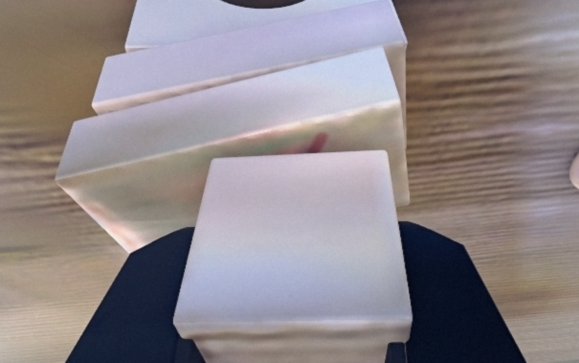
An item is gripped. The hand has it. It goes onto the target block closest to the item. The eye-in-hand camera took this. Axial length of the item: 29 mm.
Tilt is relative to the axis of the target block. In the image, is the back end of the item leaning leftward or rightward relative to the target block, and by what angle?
Leftward, 6°
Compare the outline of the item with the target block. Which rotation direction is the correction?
Counterclockwise
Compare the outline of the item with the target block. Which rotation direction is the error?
Clockwise
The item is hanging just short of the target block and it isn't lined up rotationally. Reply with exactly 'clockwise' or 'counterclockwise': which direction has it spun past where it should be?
clockwise
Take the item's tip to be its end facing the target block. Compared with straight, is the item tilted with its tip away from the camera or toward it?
It's tilted with its tip away from the camera.
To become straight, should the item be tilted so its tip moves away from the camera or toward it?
It should be tilted so its tip moves toward the camera.
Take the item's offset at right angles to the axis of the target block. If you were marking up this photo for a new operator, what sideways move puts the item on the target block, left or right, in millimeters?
Left, 10 mm
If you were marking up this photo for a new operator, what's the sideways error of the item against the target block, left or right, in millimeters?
Right, 10 mm
